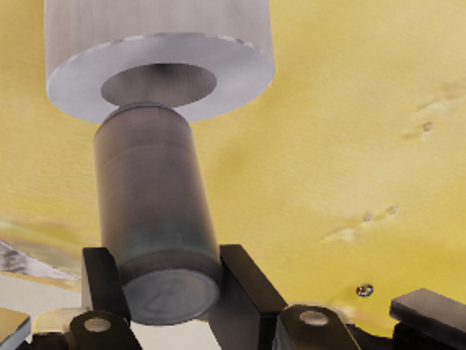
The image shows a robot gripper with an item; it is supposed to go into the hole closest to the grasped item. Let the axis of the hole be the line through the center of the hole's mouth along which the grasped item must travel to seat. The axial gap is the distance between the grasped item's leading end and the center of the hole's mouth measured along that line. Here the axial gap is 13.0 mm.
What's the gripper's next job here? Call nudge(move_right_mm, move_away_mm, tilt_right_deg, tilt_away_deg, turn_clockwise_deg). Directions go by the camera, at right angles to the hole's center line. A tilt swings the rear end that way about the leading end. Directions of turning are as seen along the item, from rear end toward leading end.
nudge(5.5, -0.4, -5, 27, 0)
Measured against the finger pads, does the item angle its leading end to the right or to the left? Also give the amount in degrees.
0 deg
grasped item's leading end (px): [140, 134]
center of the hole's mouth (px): [158, 88]
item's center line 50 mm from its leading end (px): [164, 283]
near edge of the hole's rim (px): [157, 63]
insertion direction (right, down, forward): [-0.02, -0.97, 0.23]
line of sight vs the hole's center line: 67 deg
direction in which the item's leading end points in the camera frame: [-0.03, -0.76, 0.65]
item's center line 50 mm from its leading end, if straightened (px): [150, 317]
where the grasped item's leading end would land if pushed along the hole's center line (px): [138, 90]
